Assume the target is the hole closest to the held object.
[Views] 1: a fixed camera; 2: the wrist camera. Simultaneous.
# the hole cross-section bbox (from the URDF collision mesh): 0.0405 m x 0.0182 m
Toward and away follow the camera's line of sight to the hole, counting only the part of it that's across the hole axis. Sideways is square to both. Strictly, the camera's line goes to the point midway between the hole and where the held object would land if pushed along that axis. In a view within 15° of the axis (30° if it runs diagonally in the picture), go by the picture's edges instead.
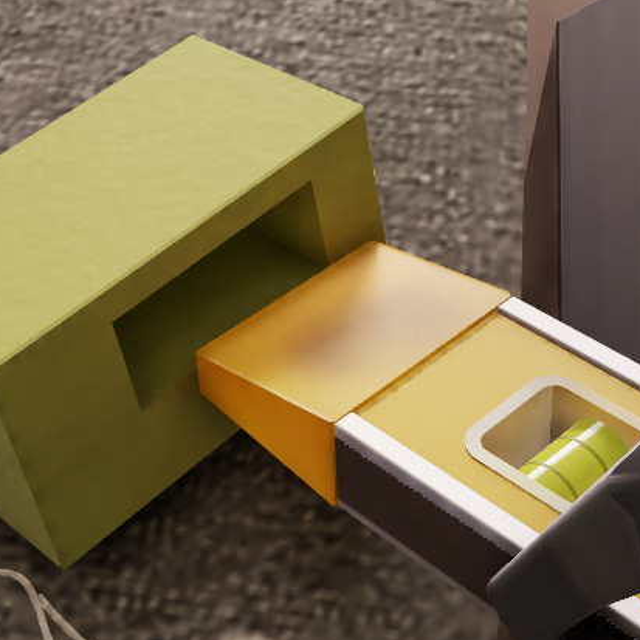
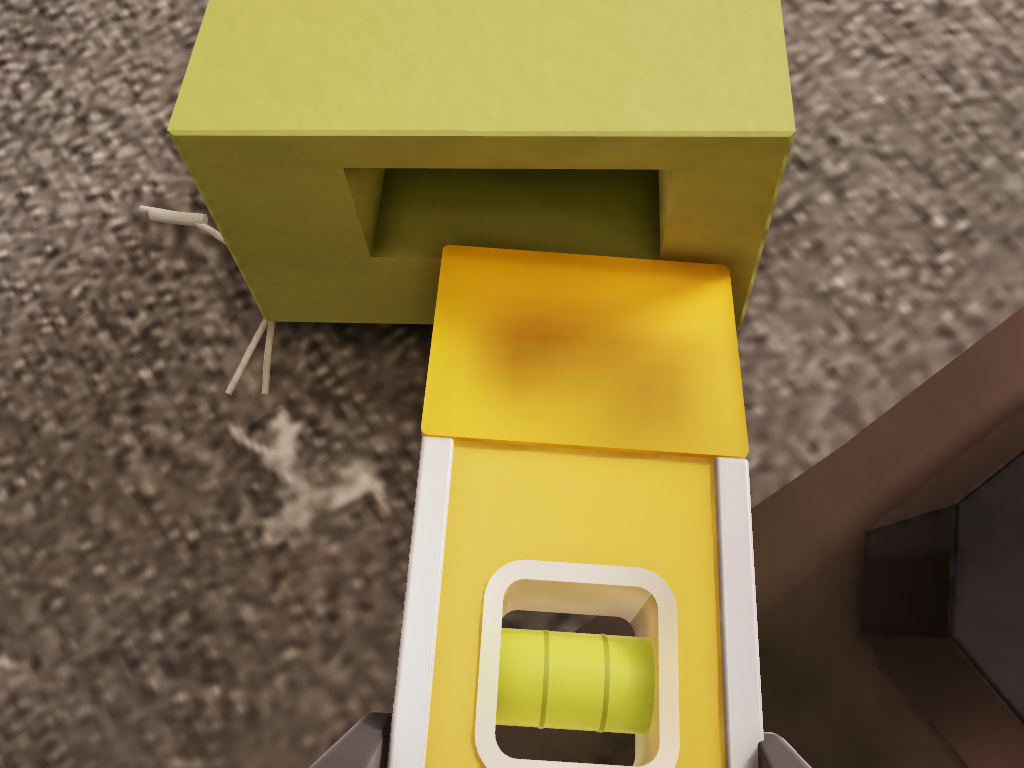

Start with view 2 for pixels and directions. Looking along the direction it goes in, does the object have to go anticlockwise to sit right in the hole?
Yes
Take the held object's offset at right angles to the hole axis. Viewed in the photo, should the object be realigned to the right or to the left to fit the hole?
Left
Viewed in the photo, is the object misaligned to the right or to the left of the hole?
Right
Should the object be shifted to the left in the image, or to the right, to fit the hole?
It should be shifted to the left.
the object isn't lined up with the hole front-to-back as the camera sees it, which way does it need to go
forward, toward the camera
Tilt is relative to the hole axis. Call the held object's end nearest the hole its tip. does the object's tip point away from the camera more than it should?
no
